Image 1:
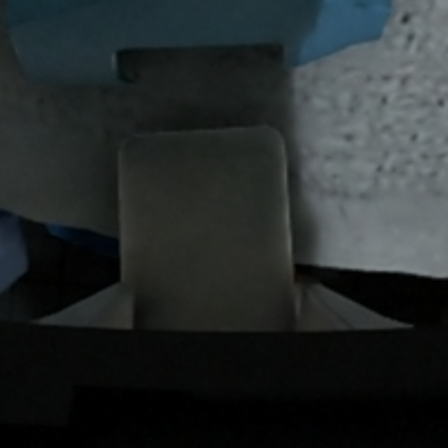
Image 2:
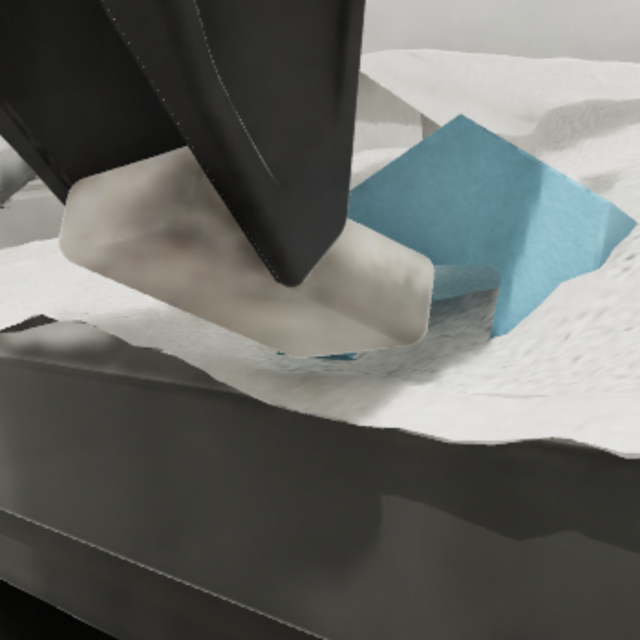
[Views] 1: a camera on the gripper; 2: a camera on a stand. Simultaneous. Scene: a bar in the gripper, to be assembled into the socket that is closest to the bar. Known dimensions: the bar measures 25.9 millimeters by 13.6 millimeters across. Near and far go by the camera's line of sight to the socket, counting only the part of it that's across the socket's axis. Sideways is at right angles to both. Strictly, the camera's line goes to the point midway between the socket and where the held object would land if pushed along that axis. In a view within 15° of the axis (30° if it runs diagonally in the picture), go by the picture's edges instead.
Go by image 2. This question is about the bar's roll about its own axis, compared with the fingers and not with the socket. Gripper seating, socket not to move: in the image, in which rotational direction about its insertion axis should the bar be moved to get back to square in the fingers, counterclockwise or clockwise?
Clockwise
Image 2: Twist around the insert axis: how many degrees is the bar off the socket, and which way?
7°, counterclockwise
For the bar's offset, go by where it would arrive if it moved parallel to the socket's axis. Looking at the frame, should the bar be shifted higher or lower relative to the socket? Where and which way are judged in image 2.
Higher
